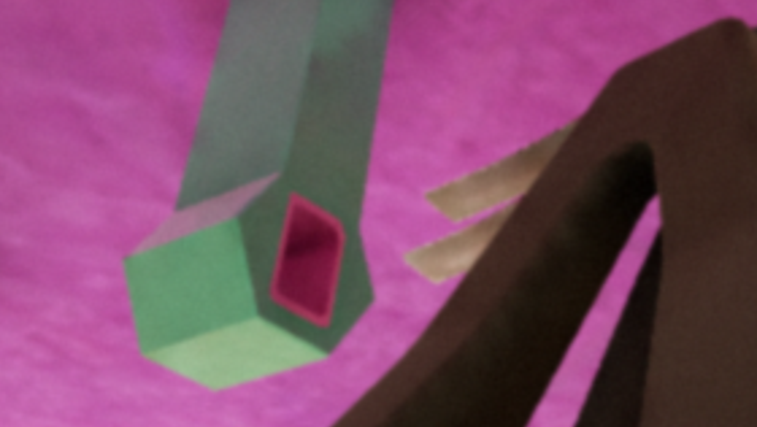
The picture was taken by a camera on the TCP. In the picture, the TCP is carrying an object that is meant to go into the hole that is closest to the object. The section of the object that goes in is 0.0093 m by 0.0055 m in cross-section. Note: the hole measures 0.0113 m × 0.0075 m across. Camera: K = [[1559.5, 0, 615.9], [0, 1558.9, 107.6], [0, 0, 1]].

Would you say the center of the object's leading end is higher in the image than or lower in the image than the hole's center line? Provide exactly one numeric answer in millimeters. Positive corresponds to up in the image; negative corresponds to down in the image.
-1.9

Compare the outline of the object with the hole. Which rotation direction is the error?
Clockwise

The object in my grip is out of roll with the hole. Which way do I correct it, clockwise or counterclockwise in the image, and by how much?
Counterclockwise, by 11°.

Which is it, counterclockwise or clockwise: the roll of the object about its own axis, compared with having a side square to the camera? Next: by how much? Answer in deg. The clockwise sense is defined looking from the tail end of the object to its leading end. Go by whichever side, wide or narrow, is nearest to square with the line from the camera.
Counterclockwise, 36°

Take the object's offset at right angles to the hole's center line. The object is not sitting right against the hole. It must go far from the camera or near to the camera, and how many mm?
Far from the camera, by 3.1 mm.

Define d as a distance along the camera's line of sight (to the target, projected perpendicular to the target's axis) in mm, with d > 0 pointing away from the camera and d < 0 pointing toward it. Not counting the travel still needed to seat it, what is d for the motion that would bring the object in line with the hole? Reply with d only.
3.1

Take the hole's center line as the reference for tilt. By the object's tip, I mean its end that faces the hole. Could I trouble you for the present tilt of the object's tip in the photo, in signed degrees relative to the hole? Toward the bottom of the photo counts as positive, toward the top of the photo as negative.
+6°

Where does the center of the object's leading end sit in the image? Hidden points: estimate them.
[427, 239]

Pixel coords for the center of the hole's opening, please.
[309, 260]

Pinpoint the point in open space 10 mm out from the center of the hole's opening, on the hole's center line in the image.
[375, 237]

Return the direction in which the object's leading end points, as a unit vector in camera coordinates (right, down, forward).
[-0.76, 0.39, 0.52]

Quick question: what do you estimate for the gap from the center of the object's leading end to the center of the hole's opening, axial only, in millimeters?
19.1 mm

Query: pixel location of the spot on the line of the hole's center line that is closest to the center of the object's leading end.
[439, 215]

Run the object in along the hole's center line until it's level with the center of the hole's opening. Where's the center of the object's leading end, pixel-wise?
[295, 283]
